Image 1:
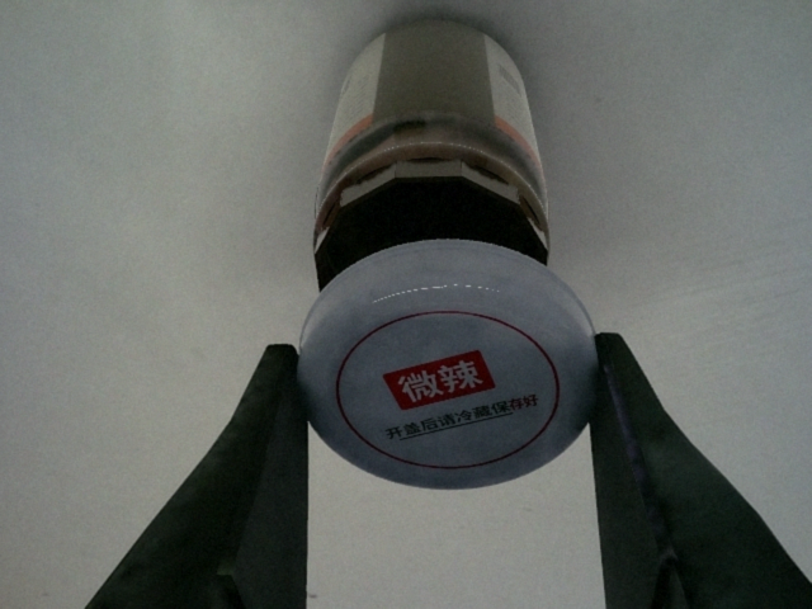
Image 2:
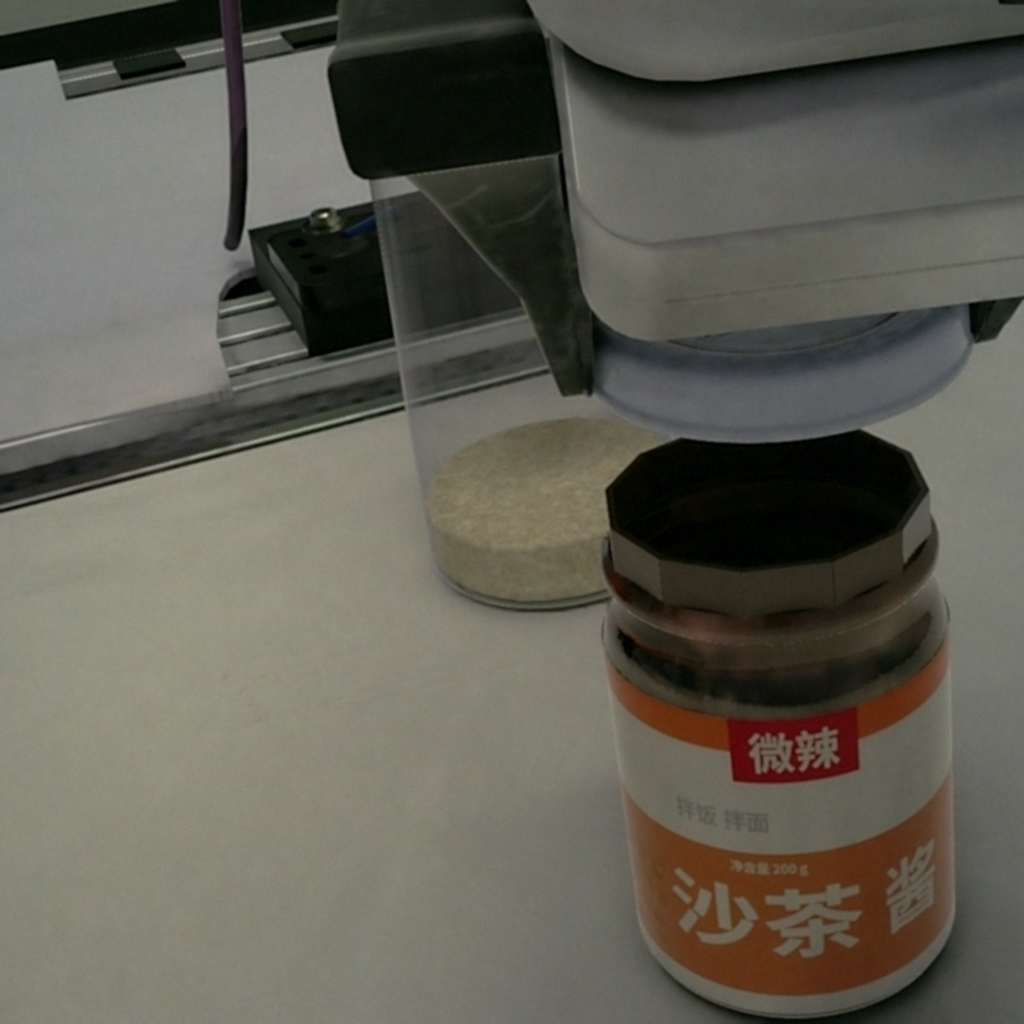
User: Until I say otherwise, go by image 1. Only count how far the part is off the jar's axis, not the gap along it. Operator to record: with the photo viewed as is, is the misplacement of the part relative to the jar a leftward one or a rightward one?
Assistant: Rightward
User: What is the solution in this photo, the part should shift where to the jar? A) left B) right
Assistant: A
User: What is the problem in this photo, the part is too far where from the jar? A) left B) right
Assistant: B
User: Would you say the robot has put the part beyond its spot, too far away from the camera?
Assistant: Yes
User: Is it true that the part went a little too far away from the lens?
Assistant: Yes
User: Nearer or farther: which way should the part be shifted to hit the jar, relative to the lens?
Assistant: Nearer
